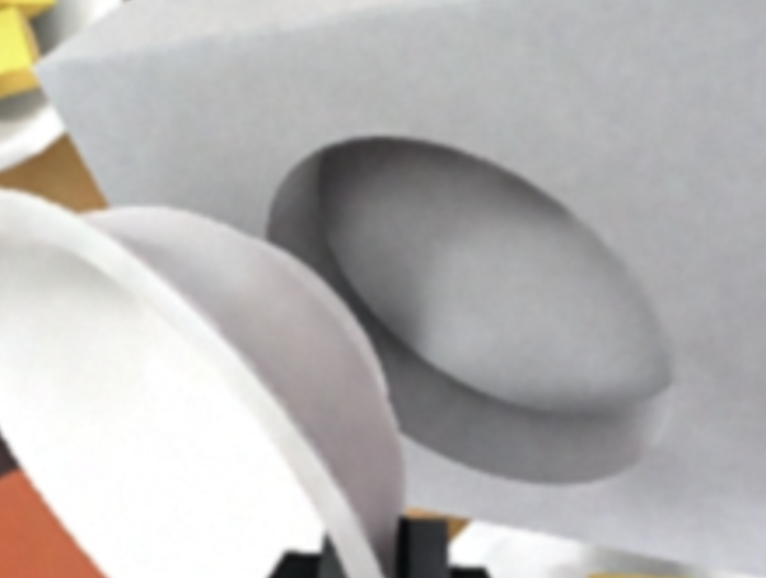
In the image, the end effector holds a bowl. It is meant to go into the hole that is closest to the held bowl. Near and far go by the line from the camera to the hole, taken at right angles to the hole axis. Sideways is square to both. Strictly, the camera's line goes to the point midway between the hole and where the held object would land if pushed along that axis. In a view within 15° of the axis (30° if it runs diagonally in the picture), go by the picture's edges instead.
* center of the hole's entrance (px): [451, 323]
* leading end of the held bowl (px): [290, 340]
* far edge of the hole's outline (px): [374, 414]
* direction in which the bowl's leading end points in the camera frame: [0.63, -0.46, 0.62]
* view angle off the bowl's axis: 61°
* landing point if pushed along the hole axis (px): [328, 292]

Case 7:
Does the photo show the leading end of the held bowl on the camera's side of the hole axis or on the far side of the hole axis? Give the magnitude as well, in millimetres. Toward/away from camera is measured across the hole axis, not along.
far side, 14.0 mm

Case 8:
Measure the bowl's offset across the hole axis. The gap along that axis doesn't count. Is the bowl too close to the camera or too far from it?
Too far
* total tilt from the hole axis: 9°
